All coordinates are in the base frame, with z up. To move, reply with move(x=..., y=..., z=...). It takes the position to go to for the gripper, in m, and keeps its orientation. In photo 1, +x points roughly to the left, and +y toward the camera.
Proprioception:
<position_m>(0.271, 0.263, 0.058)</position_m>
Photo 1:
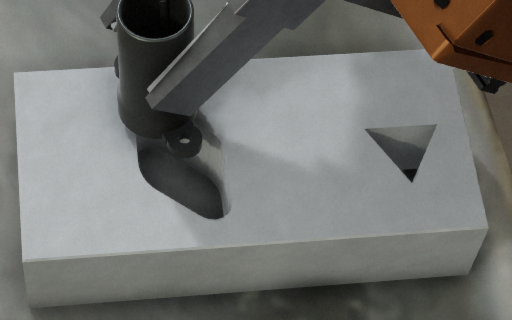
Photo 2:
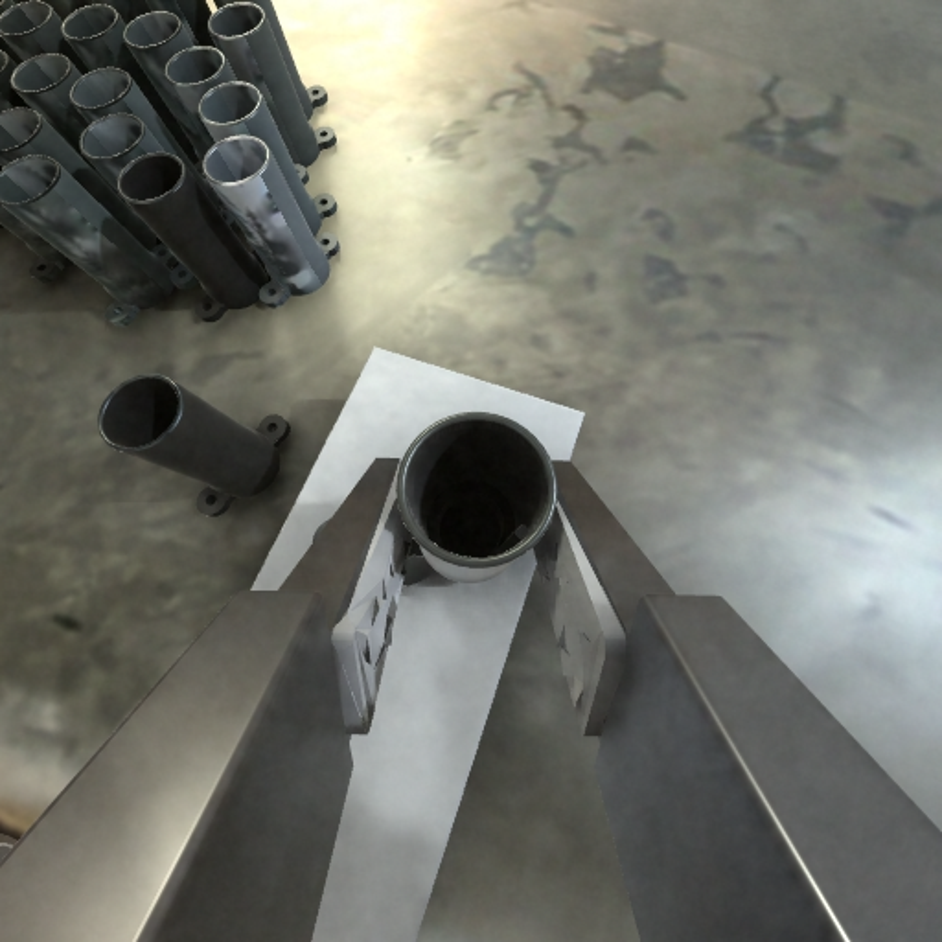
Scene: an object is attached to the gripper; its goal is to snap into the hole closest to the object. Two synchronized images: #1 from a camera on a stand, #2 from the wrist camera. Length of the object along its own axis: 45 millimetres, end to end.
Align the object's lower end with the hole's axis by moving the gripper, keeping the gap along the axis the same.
move(x=0.265, y=0.280, z=0.058)
